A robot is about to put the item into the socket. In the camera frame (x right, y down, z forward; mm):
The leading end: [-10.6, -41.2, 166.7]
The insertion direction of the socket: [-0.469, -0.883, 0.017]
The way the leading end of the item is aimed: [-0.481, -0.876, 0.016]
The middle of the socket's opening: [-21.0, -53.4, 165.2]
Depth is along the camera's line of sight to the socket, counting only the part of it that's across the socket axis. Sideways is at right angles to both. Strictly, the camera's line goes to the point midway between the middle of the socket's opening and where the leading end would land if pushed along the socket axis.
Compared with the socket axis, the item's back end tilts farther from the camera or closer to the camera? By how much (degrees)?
0°

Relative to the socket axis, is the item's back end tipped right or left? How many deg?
1° right

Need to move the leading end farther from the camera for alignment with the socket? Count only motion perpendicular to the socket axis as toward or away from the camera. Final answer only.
no

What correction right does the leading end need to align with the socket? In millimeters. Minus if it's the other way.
-3.4
